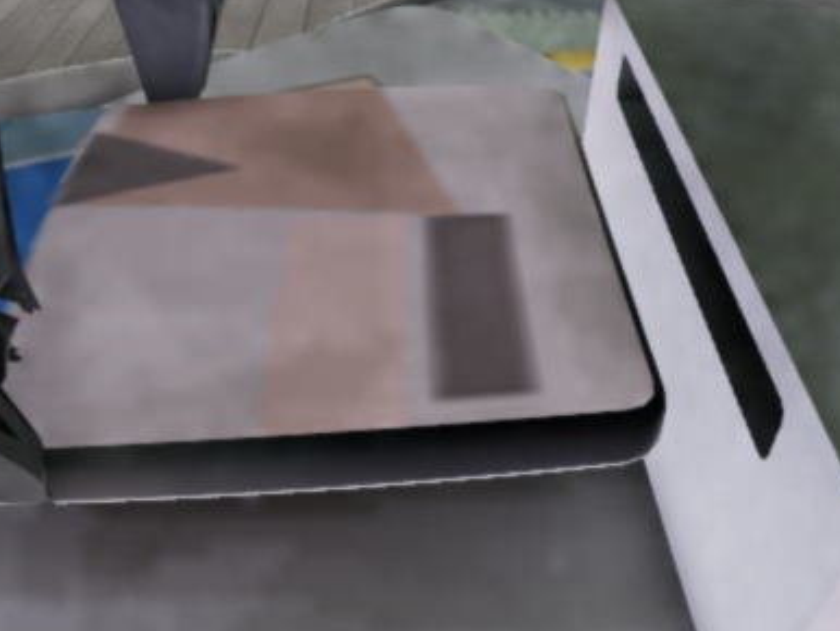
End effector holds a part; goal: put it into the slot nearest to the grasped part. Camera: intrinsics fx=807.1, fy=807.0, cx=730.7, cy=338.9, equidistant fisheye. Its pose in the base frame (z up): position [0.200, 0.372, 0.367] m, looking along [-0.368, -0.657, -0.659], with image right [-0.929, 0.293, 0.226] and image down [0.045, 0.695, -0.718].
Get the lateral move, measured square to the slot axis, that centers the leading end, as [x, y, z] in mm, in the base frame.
[0.0, 4.5, 6.2]
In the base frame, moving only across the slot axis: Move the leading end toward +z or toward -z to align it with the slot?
+z
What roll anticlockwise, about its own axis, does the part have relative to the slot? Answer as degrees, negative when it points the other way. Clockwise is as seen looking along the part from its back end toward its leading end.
2
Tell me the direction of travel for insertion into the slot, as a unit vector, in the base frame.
[-1.00, 0.00, 0.00]
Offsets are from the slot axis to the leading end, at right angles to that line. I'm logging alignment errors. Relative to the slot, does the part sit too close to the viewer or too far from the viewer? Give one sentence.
It sits too far from the viewer.
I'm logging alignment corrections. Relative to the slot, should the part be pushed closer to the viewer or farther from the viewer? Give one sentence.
It should be pushed closer to the viewer.
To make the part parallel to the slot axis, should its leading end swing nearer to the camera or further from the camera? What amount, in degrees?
0 deg
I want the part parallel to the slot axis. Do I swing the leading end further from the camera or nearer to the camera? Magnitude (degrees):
0 deg
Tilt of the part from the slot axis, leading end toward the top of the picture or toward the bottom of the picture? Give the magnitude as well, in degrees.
1 deg up
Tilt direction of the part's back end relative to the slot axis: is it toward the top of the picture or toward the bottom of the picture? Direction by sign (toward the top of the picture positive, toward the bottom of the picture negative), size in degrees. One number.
-1
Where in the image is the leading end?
(602, 227)
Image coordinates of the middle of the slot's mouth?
(675, 205)
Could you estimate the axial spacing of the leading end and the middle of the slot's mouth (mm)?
6.4
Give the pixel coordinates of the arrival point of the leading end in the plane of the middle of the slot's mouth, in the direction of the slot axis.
(656, 226)
